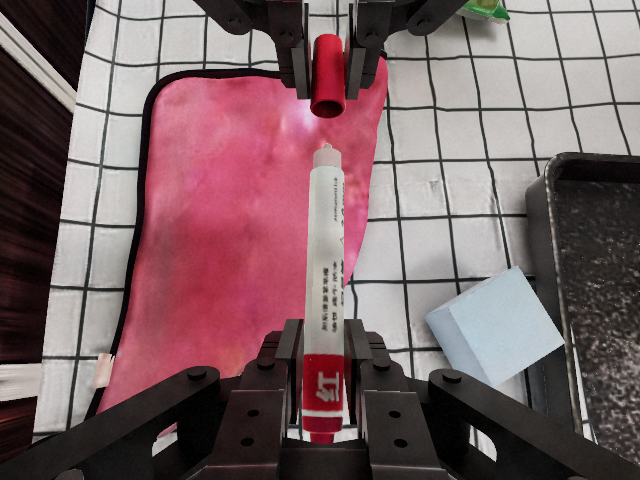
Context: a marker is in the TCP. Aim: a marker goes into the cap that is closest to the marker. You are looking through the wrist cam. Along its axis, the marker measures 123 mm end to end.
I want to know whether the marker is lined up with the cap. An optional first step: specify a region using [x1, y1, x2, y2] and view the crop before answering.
[200, 60, 410, 270]
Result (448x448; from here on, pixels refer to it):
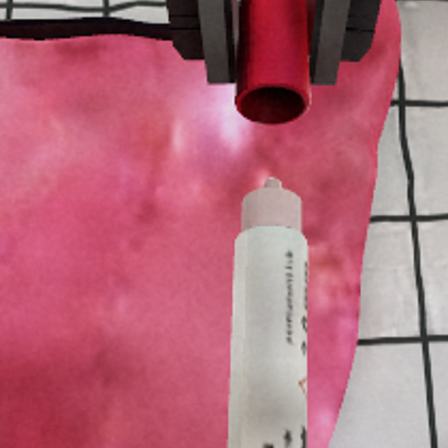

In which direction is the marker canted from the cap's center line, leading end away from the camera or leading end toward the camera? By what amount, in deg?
Away, 4°

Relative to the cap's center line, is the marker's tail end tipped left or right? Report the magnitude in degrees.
Left, 1°

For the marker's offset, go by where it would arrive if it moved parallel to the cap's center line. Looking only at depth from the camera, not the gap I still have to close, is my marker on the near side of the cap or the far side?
It's on the far side.

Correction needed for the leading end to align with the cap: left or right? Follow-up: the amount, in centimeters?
0.00 cm
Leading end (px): [272, 178]
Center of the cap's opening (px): [272, 105]
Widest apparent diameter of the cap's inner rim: 64 px
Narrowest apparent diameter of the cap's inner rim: 37 px
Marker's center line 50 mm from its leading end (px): [268, 401]
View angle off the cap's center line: 57°
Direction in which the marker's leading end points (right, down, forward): [0.02, -0.94, 0.33]
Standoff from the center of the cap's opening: 1.66 cm
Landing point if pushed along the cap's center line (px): [272, 110]
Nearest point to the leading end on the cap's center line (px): [272, 174]
